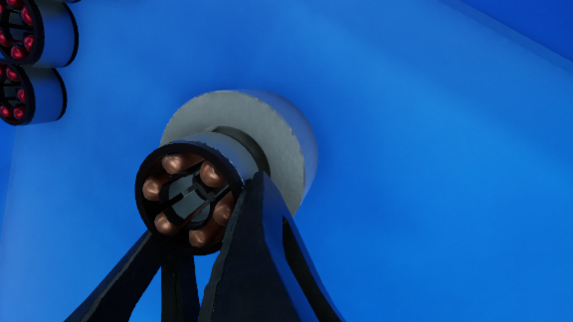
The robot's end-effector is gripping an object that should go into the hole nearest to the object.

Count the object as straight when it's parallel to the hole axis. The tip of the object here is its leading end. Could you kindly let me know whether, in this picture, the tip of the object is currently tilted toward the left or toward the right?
The tip is tilted toward the left.
